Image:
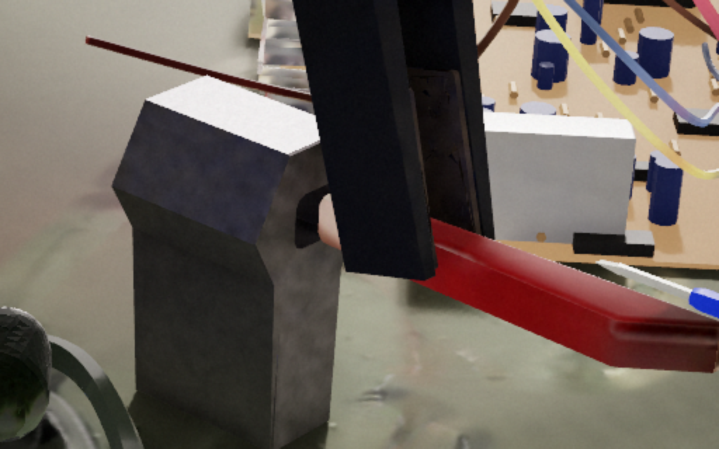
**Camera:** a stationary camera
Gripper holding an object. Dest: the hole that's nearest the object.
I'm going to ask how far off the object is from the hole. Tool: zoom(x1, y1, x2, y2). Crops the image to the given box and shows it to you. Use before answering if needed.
zoom(190, 70, 490, 370)
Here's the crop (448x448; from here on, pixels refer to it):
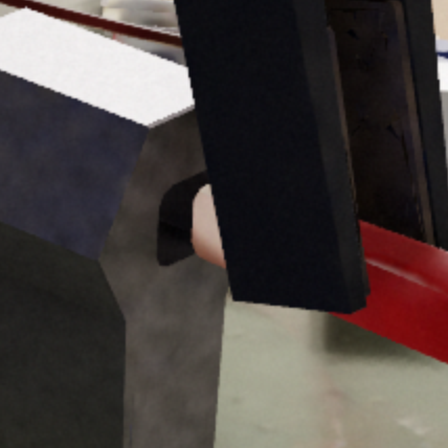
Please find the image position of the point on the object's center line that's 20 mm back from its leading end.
x=296, y=249
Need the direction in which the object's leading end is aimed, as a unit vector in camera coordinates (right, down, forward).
[-0.79, -0.30, 0.54]
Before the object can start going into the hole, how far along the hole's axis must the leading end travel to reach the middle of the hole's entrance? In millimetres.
1 mm
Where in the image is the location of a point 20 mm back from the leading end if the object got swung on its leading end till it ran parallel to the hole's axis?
x=296, y=251
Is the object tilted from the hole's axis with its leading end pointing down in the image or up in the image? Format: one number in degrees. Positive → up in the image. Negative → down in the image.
-0.8
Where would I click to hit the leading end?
x=202, y=213
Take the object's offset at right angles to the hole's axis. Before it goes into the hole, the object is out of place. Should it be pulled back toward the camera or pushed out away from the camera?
Pulled back
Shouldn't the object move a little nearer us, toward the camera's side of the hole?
Yes
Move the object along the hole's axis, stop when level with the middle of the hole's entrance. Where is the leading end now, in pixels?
x=196, y=211
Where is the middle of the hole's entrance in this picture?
x=187, y=218
